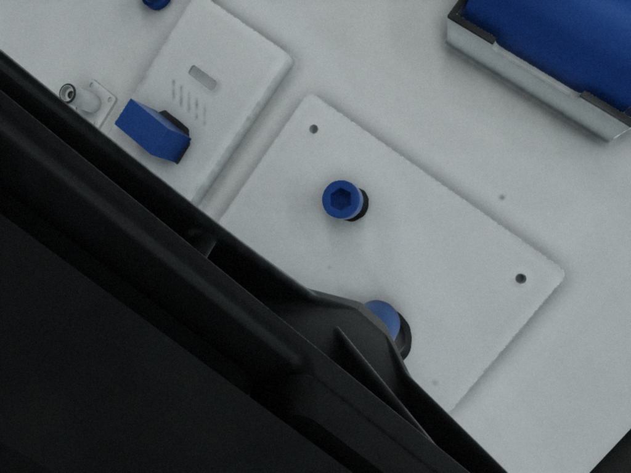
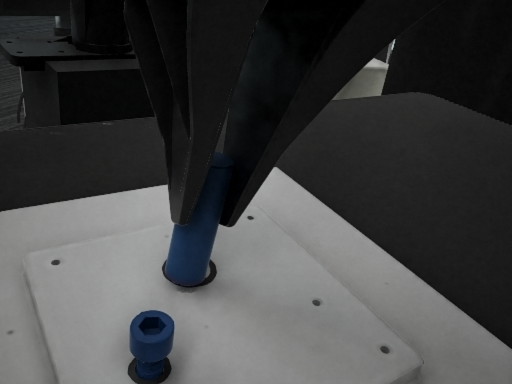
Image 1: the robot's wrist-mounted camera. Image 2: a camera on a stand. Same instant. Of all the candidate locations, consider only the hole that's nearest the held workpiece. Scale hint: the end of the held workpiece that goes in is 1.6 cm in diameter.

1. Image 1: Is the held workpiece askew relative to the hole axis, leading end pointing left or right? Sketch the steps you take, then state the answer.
Leading end at (377, 321)
10 mm back along its center line: (371, 330)
If it were straight, that would be at (373, 326)
The difference has a component of 2.0 px left
At about 2.99 px/mm, that's 2.0 / 2.99 = 0.7 mm
Its rear end leans asin(0.7 / 10) = 4° that way, so its leading end points right
Answer: Right
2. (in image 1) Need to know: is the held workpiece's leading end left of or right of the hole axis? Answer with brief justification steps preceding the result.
Leading end at (377, 321), hole at (381, 337)
Gap along the axis ≈ 2.0 mm
Pushed straight in, it lands at (378, 320)
Its miss has a component of 2.5 px left
Scale that way ≈ 2.79 px/mm
Offset = 2.5 / 2.79 = 0.9 mm
Answer: Left
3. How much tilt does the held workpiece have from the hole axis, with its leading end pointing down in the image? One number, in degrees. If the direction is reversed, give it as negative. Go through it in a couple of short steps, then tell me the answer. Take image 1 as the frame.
Leading end at (377, 321)
10 mm back along its center line: (371, 330)
If it were straight, that would be at (373, 326)
The difference has a component of 3.6 px down in the image
At about 3.0 px/mm, that's 3.6 / 3.0 = 1.2 mm
Its rear end leans asin(1.2 / 10) = 7° that way, so its leading end points up in the image
Answer: -7
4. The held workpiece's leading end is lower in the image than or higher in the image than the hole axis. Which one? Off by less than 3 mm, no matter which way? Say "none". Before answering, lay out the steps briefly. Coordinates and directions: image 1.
Leading end at (377, 321), hole at (381, 337)
Gap along the axis ≈ 2.0 mm
Pushed straight in, it lands at (378, 320)
Its miss has a component of 16.3 px up in the image
Scale that way ≈ 2.79 px/mm
Offset = 16.3 / 2.79 = 5.8 mm
Answer: Higher
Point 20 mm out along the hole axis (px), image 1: (373, 349)
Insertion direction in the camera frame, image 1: [0.27, 0.02, 0.96]
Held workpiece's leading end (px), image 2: (185, 273)
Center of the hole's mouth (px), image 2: (189, 268)
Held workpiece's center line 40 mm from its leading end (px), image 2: (205, 182)
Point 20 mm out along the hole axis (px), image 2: (193, 228)
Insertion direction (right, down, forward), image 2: [-0.15, 0.86, 0.49]
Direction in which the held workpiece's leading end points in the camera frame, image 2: [-0.25, 0.88, 0.39]
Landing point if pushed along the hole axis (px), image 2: (184, 277)
